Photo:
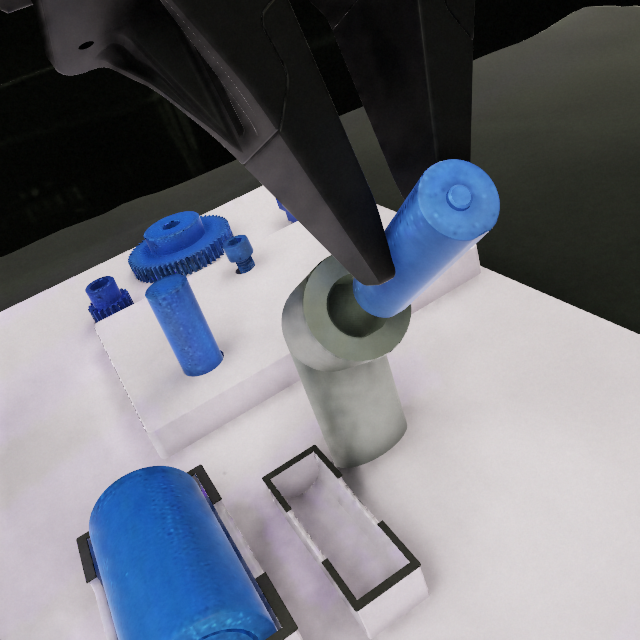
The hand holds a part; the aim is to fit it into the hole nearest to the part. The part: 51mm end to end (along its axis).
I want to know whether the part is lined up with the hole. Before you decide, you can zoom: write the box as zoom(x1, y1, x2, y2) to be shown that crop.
zoom(280, 170, 510, 400)
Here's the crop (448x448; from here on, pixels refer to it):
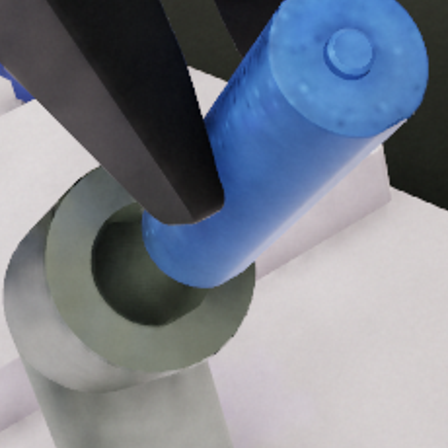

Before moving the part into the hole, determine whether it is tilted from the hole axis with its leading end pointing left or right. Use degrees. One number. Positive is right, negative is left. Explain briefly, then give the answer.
Leading end at (198, 231)
50 mm back along its center line: (353, 54)
If it were straight, that would be at (390, 109)
The difference has a component of 33.2 px left
At about 11.03 px/mm, that's 33.2 / 11.03 = 3.0 mm
Its tail end leans asin(3.0 / 50) = 3° that way, so its leading end points right
Answer: 3

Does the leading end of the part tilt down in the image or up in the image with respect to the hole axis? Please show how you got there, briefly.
Leading end at (198, 231)
50 mm back along its center line: (353, 54)
If it were straight, that would be at (390, 109)
The difference has a component of 53.8 px up in the image
At about 11.47 px/mm, that's 53.8 / 11.47 = 4.7 mm
Its tail end leans asin(4.7 / 50) = 5° that way, so its leading end points down in the image
Answer: down

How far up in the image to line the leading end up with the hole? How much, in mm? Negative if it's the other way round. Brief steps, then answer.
Leading end at (198, 231), hole at (152, 262)
Gap along the axis ≈ 4.1 mm
Pushed straight in, it lands at (188, 237)
Its miss has a component of 26.4 px up in the image
Scale that way ≈ 7.89 px/mm
Offset = 26.4 / 7.89 = 3.3 mm
Answer: -3.3
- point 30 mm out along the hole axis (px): (237, 209)
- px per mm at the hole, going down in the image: 7.9
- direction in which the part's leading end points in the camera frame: [-0.17, 0.25, 0.95]
